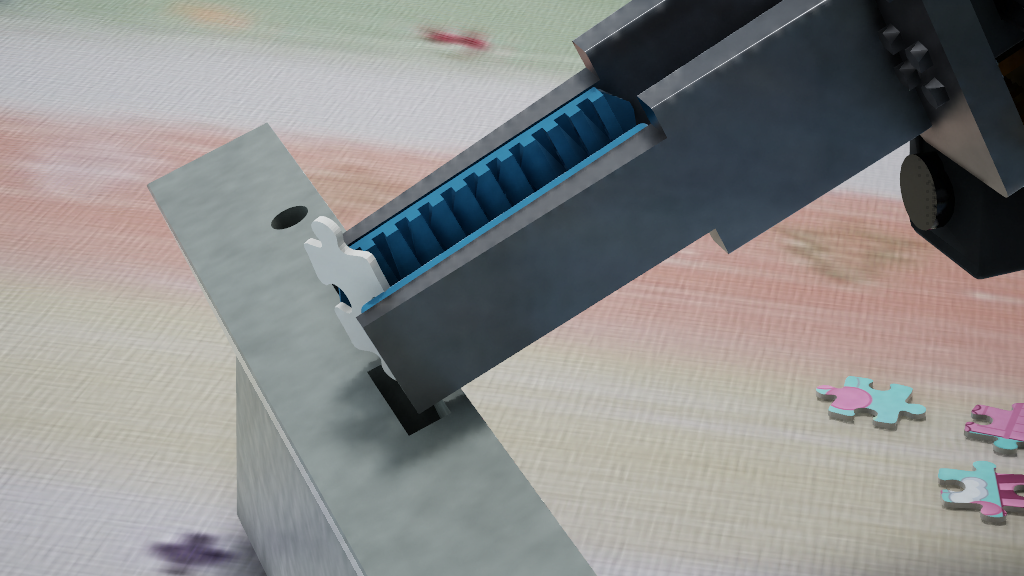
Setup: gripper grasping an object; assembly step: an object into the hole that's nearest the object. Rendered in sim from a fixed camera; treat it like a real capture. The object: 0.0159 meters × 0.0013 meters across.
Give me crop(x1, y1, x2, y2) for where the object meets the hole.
crop(190, 130, 570, 510)
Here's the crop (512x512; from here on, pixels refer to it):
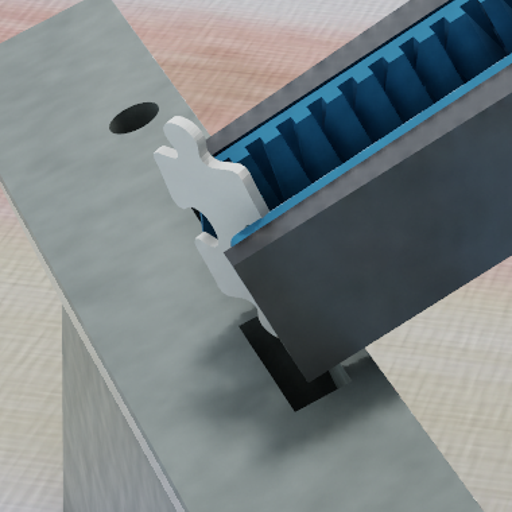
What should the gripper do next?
Twist the object 25° clockwise, as seen from its rear end. Then guide it straight in.
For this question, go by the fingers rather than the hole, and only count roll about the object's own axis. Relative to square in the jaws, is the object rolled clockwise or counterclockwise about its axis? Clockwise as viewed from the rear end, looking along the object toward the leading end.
counterclockwise
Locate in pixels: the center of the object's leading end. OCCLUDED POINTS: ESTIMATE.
(286, 336)
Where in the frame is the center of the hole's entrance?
(294, 352)
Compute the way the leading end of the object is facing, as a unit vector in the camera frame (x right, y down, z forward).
[0.36, 0.79, 0.50]
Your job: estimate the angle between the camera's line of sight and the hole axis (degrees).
59°
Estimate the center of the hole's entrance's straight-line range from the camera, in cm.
35.0 cm
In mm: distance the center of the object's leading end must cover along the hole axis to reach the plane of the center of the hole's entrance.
2 mm
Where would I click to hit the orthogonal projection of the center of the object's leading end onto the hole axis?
(286, 338)
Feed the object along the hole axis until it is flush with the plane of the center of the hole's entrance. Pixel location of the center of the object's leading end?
(293, 351)
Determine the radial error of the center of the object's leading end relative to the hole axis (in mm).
0 mm
